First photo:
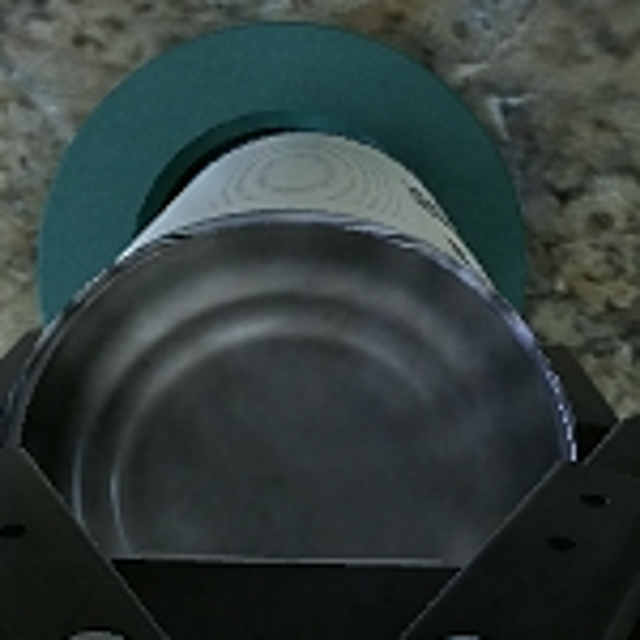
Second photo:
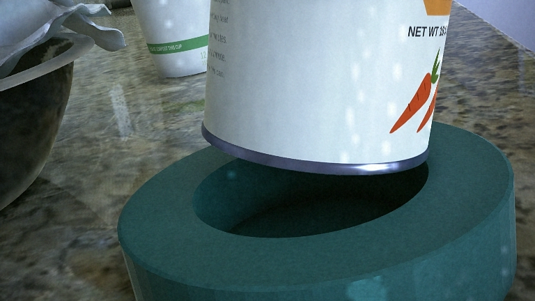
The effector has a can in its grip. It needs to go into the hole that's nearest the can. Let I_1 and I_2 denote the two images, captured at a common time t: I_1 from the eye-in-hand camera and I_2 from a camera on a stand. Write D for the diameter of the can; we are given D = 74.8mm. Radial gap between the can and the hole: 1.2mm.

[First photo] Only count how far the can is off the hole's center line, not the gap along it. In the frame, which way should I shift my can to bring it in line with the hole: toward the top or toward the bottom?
top
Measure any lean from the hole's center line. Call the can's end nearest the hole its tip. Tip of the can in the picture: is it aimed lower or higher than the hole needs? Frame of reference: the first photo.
higher
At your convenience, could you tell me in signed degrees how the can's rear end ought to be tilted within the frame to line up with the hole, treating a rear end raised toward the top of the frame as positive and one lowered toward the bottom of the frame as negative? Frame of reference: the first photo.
+15°
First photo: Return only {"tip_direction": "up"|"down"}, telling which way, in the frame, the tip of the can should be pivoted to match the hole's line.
{"tip_direction": "down"}
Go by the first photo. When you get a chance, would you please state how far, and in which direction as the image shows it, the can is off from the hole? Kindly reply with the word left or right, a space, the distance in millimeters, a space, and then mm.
right 6.3 mm
